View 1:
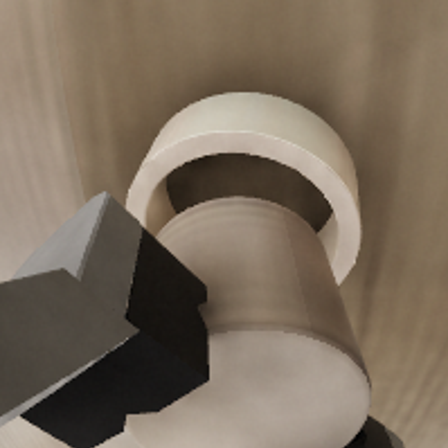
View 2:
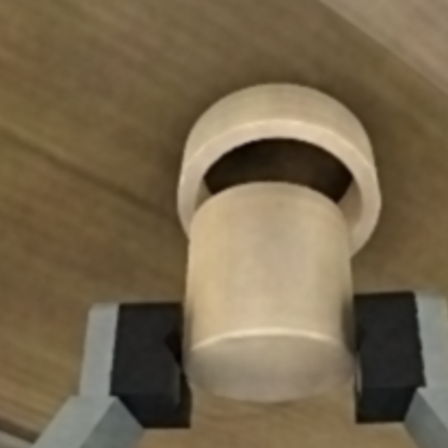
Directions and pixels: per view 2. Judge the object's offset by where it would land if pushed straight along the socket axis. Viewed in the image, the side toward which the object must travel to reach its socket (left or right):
Right

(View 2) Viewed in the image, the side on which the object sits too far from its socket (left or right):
Left

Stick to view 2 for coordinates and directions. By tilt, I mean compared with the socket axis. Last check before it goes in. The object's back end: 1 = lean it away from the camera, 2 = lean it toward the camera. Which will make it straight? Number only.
2

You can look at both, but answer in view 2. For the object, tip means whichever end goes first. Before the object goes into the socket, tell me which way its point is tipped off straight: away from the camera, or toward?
Toward

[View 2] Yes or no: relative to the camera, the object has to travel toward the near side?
No

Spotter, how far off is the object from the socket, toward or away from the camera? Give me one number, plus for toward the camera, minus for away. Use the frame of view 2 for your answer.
+0.8 mm

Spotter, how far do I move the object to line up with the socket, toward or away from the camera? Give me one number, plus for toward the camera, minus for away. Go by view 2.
-0.8 mm
